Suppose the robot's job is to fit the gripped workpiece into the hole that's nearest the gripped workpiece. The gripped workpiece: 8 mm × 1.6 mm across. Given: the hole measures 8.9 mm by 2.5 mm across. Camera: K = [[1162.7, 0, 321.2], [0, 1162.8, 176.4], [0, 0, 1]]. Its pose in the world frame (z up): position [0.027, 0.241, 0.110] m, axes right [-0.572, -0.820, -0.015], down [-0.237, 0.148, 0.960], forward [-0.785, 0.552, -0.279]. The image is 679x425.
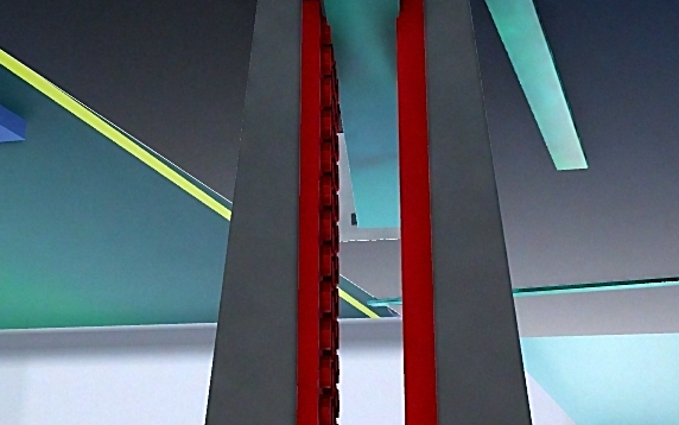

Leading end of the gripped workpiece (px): (379, 223)
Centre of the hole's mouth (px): (372, 218)
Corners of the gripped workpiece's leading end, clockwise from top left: (357, 220), (400, 218), (400, 227), (357, 228)
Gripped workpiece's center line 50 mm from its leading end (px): (372, 140)
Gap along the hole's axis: 12.7 mm
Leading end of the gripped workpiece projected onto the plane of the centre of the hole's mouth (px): (395, 218)
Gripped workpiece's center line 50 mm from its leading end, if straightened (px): (293, 253)
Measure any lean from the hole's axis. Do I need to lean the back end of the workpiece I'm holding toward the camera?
No.
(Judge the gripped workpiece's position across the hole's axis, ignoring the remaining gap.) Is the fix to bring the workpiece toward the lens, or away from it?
Away from the lens, 4.4 mm.
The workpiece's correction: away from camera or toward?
Away from the camera.
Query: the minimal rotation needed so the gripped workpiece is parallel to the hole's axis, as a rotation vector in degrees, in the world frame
[-10, -16, 14]
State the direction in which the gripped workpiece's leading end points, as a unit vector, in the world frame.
[-0.86, 0.52, 0.00]
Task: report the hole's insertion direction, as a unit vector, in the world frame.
[-0.91, 0.28, -0.32]
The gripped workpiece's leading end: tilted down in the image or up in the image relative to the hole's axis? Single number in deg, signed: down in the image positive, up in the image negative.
14
